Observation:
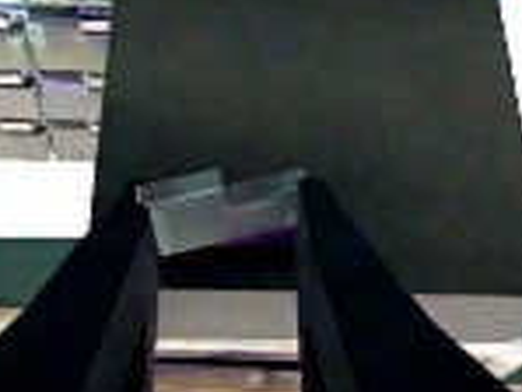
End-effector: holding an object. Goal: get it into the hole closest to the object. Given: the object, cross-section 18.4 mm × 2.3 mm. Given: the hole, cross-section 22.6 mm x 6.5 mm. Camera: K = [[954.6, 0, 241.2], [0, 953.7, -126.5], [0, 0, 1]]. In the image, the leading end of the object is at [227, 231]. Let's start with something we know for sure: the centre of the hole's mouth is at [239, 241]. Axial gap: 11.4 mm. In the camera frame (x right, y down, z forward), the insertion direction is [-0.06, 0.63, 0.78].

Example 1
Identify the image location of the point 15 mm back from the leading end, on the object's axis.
[225, 193]
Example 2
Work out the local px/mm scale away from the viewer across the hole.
7.6
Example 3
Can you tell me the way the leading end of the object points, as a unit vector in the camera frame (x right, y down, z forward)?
[0.00, 0.58, 0.81]
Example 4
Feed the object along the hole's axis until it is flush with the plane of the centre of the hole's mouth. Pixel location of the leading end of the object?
[223, 260]
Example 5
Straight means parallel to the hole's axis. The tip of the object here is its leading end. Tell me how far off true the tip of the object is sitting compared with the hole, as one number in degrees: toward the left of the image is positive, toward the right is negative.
-3°
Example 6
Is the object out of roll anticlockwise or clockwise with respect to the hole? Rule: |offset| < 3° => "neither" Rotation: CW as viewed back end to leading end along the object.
anticlockwise
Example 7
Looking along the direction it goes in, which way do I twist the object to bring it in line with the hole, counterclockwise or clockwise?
Twist it 13° clockwise.
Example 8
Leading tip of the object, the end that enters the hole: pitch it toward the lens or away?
Toward the lens
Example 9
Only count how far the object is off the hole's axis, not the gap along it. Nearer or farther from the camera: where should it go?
farther
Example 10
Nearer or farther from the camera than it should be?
nearer
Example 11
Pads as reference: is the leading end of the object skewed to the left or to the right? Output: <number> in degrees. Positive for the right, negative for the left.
0
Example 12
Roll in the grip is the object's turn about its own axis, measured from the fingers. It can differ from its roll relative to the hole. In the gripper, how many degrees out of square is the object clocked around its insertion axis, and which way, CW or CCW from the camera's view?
12° CCW
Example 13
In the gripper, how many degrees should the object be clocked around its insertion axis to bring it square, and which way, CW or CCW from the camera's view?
12° CW
